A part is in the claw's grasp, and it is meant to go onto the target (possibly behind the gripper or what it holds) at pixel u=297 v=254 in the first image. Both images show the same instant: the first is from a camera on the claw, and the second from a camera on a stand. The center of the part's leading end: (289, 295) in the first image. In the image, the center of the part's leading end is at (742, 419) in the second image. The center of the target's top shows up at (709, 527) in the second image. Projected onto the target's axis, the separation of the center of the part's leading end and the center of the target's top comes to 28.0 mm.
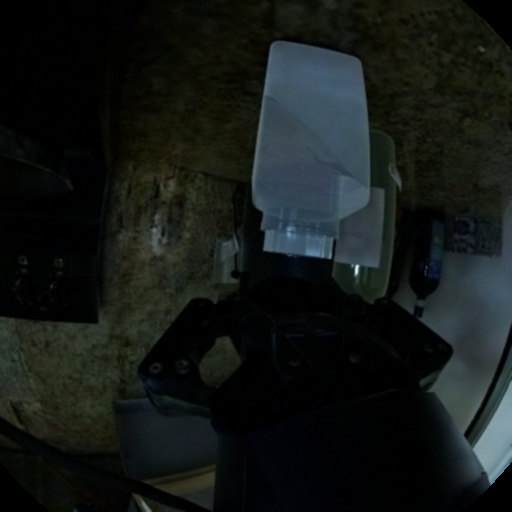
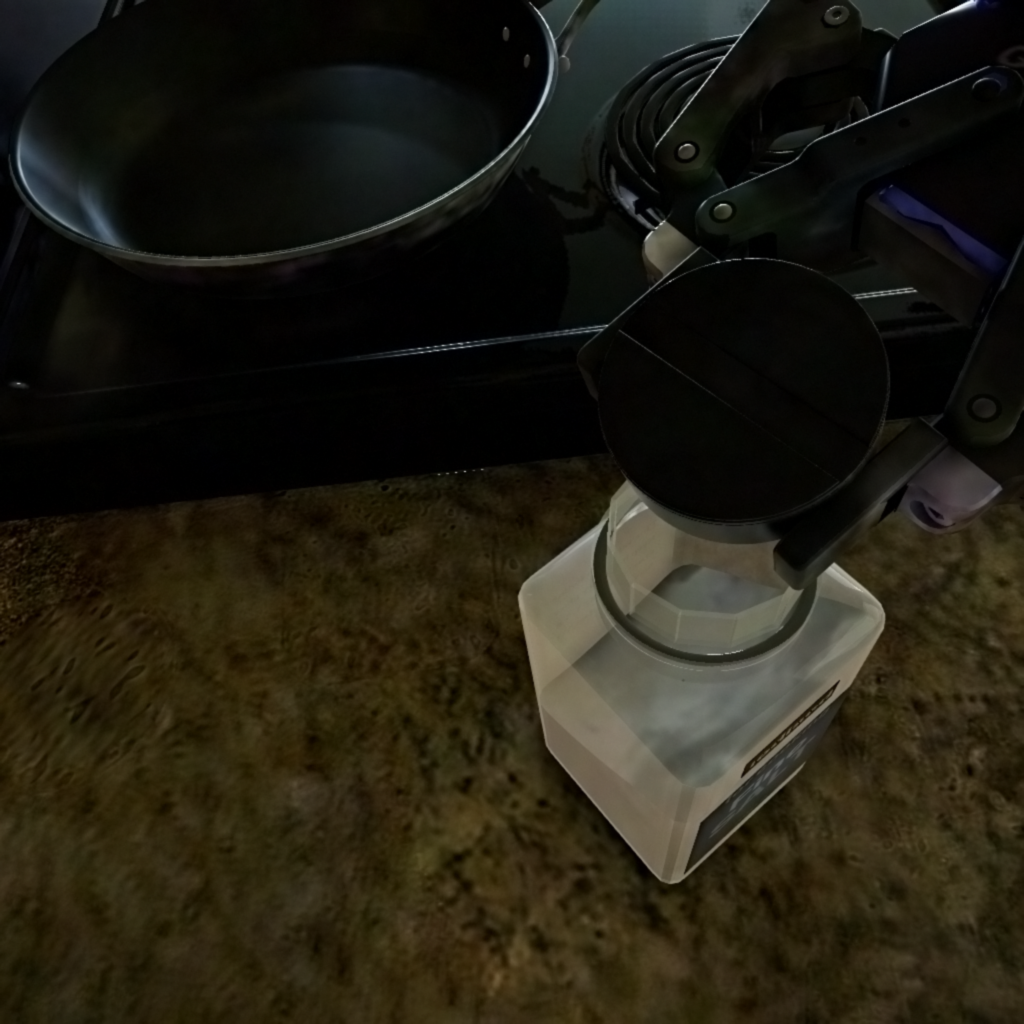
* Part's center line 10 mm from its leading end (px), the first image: (288, 307)
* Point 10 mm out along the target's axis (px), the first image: (295, 268)
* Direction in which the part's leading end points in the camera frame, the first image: [0.02, -0.91, -0.40]
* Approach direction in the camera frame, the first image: [0.11, -0.99, -0.05]
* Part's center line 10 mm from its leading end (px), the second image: (739, 401)
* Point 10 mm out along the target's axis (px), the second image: (713, 503)
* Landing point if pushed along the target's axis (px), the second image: (728, 494)
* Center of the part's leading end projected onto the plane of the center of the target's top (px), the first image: (294, 254)
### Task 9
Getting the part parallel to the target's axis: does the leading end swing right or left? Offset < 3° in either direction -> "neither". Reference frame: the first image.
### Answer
neither
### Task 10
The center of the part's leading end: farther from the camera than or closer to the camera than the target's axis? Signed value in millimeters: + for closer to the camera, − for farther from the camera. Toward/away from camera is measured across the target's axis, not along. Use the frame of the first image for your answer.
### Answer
10.4
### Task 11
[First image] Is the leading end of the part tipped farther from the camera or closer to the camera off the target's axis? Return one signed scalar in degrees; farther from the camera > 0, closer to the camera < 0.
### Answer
-22
